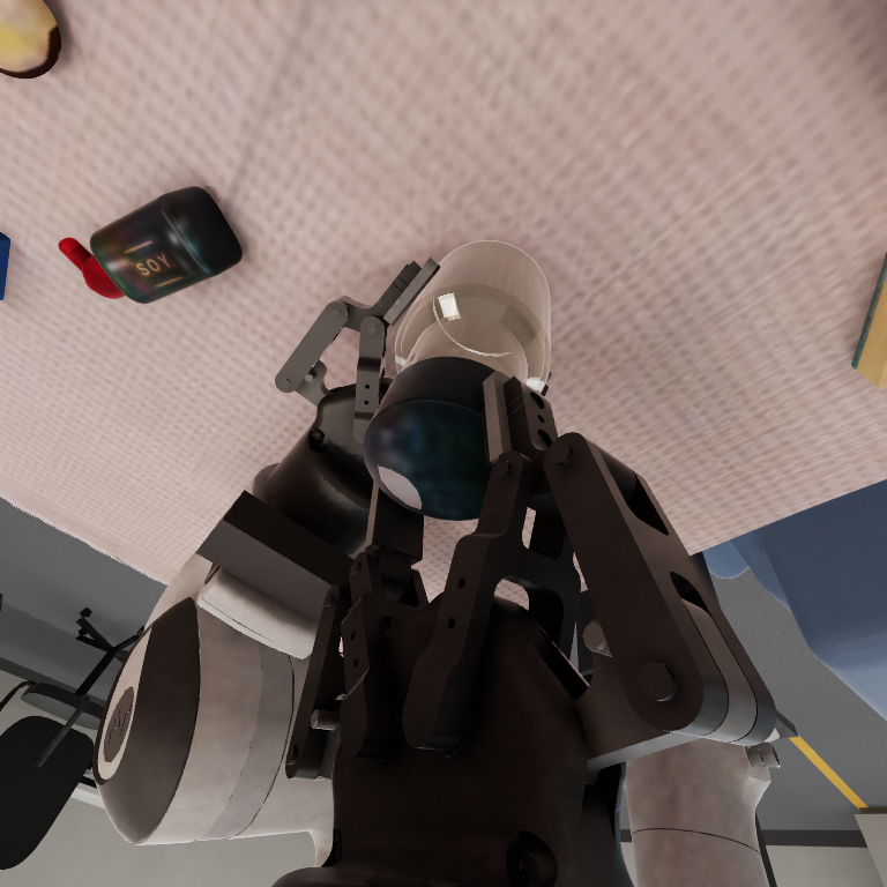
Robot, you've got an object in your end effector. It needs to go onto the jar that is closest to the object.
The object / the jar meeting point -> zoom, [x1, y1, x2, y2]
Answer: [340, 270, 580, 510]
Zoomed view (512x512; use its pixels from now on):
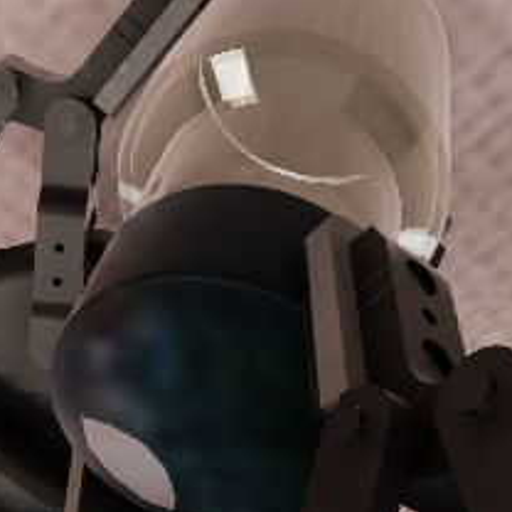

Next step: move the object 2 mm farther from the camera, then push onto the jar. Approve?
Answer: Not yet. That move goes the wrong way. Shift the object 2 mm closer to the camera. Then push it straight on.

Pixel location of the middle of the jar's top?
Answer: (254, 280)

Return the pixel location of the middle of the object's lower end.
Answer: (245, 321)

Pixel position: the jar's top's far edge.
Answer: (226, 381)

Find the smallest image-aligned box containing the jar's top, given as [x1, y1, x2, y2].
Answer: [120, 152, 395, 386]

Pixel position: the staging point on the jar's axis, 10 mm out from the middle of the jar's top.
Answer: (246, 309)

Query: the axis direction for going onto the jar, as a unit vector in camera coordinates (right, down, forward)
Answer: [0.19, -0.62, 0.76]

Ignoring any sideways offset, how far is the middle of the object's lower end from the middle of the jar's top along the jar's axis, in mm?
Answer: 11 mm

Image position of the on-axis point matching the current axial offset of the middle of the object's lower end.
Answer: (245, 311)

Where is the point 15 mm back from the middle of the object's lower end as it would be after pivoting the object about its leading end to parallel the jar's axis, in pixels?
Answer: (231, 370)

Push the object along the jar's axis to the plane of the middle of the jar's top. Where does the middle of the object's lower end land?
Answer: (253, 290)
